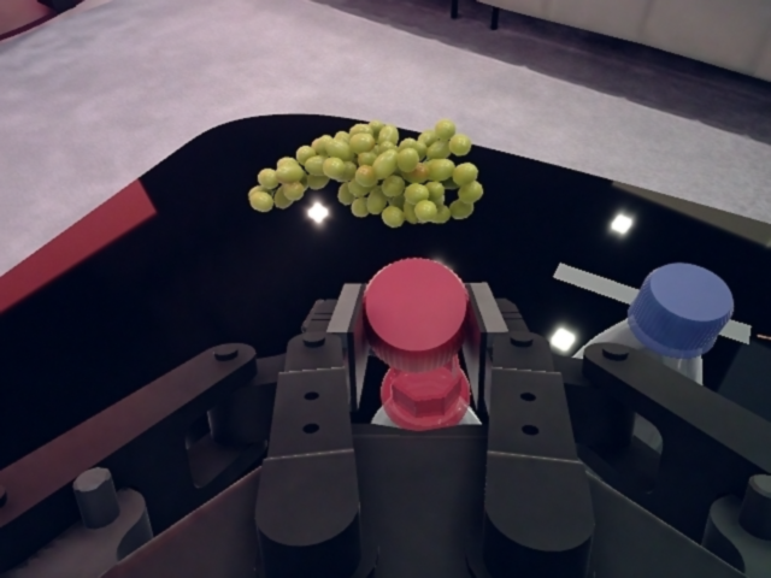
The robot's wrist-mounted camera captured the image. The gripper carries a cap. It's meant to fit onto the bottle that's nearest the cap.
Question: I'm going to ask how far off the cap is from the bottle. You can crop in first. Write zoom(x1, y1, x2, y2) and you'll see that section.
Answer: zoom(330, 250, 550, 470)
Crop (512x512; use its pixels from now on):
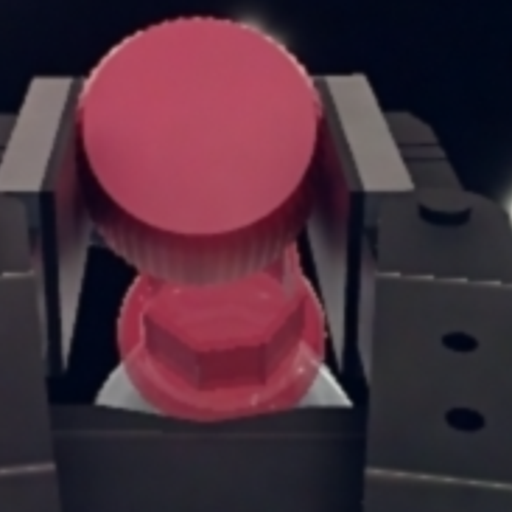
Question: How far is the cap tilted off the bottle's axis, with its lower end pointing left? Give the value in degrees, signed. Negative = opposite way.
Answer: 0.9
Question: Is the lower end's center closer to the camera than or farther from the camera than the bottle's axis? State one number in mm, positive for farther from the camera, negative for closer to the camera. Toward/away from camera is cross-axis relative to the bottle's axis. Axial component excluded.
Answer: 0.5
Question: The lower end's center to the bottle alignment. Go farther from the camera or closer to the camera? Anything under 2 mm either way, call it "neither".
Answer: neither
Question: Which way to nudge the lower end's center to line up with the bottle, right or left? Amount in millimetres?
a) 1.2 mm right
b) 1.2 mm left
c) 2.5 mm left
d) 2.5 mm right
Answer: d
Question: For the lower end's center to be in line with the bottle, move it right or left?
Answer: Right
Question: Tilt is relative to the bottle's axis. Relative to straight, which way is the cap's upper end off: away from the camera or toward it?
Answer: Its upper end is off toward the camera.
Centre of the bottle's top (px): (220, 274)
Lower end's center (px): (198, 170)
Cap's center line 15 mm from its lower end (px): (198, 125)
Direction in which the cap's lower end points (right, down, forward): [0.05, 0.41, 0.91]
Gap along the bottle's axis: 24.8 mm
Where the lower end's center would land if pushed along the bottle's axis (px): (202, 271)
